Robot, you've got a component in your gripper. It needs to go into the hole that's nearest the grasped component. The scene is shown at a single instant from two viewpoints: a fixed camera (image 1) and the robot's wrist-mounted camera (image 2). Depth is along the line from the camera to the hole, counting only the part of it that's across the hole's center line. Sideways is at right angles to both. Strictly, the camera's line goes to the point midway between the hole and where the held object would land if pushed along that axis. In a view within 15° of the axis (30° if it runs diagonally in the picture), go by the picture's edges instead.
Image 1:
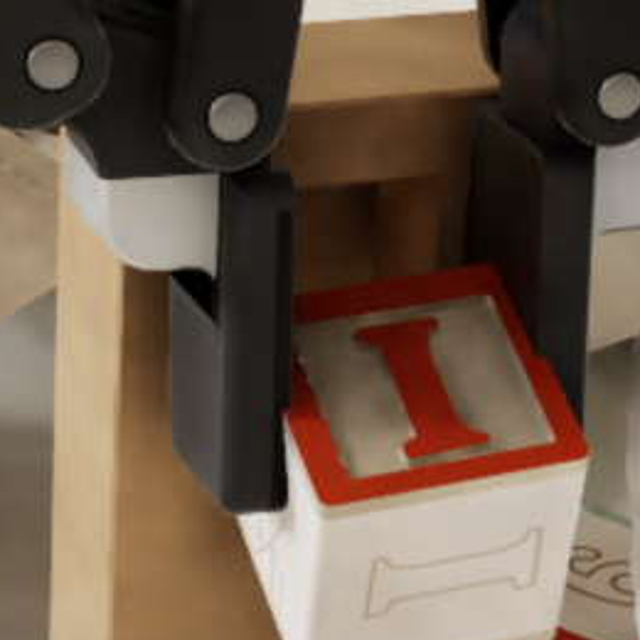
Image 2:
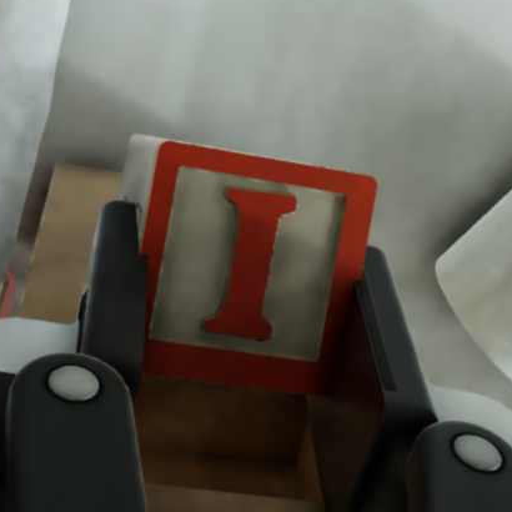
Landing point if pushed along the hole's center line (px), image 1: (340, 351)
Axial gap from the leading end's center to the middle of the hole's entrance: 7 mm
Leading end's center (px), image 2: (208, 356)
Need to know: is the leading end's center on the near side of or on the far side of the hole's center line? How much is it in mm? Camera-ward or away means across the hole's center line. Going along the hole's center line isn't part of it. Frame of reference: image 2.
4 mm to the far side
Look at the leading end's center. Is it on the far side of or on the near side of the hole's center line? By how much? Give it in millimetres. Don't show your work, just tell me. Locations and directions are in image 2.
4 mm to the far side
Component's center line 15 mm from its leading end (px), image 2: (226, 252)
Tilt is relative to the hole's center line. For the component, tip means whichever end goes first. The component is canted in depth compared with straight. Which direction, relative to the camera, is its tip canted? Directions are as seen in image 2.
Toward the camera
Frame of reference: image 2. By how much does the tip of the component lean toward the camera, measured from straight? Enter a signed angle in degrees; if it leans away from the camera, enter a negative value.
18°
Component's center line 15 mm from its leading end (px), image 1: (403, 477)
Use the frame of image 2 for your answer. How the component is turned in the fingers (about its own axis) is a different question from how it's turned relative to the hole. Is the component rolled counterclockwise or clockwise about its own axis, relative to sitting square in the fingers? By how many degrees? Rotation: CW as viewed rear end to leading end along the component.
5 deg counterclockwise
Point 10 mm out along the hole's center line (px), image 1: (339, 353)
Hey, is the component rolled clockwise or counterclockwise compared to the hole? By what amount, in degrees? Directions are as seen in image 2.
6 deg counterclockwise
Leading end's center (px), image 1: (361, 378)
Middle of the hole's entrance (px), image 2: (231, 420)
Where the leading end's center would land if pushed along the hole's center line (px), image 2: (200, 395)
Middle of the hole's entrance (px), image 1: (307, 313)
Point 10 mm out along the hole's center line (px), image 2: (244, 359)
